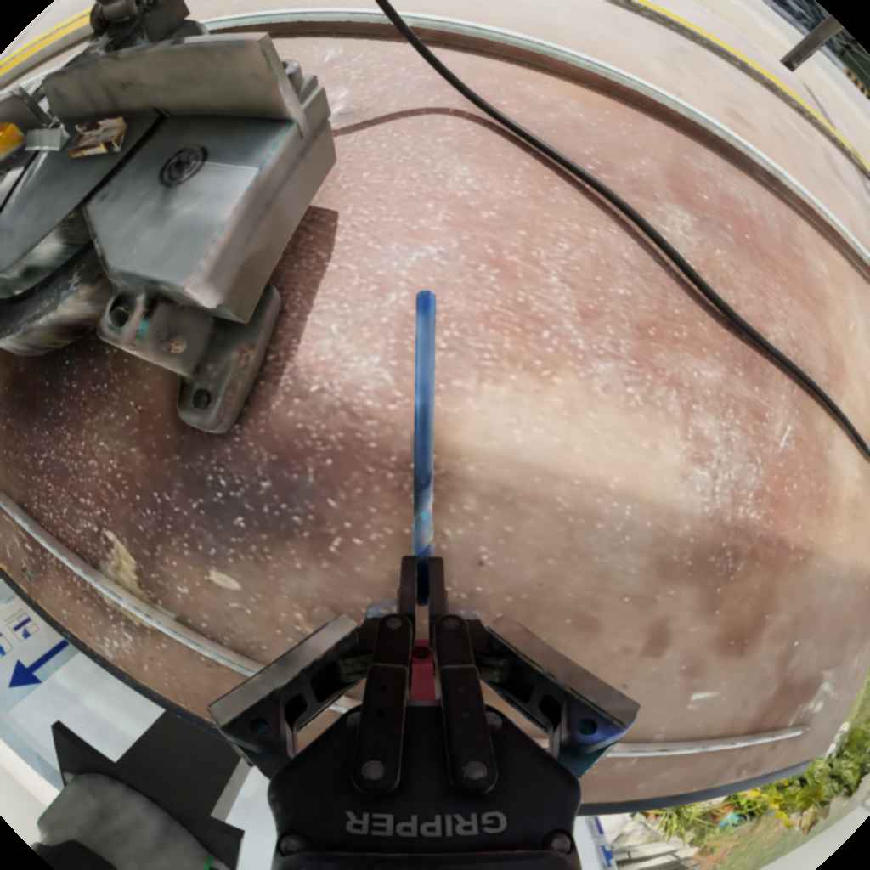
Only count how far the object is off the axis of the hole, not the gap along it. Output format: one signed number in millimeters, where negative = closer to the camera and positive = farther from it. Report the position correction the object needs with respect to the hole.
1.9
